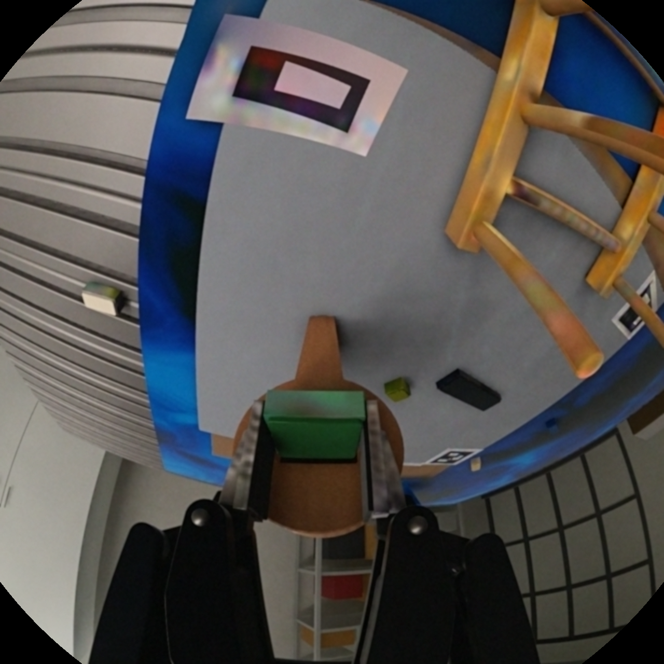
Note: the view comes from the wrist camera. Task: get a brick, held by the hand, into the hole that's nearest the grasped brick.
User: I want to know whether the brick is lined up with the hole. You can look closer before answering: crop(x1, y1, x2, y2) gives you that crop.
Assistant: crop(240, 370, 400, 530)
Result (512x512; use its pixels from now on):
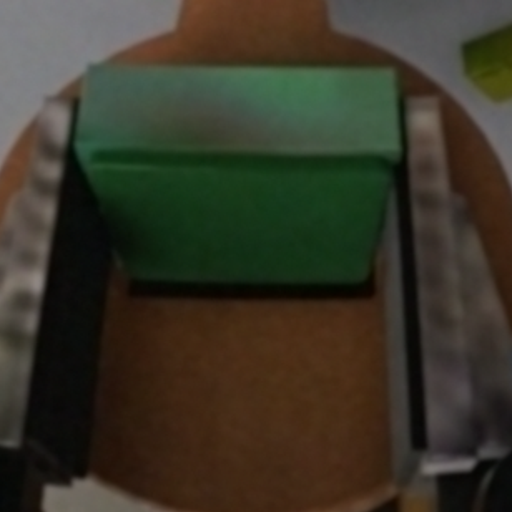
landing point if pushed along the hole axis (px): (248, 257)
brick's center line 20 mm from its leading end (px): (241, 171)
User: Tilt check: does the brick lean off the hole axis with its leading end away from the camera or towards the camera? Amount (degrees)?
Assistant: 2° towards
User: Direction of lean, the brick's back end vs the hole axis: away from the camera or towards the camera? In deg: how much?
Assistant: 2° away
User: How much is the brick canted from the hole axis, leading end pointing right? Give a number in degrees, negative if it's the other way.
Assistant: -3
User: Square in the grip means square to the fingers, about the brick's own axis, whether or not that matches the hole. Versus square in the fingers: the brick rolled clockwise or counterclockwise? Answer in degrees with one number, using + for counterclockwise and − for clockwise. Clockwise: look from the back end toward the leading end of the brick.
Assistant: 1
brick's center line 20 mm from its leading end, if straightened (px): (232, 180)
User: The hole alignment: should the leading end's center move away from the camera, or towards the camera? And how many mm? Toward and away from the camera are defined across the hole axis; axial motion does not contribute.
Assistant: 1.9 mm away
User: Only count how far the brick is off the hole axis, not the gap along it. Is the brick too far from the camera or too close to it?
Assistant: Too close to the camera, by 1.9 mm.
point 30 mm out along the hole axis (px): (221, 141)
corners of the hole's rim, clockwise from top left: (115, 188), (379, 190), (383, 298), (103, 294)
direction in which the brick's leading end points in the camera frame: [-0.02, 0.73, 0.68]
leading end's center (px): (245, 245)
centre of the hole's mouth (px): (243, 244)
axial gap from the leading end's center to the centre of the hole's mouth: 4.3 mm
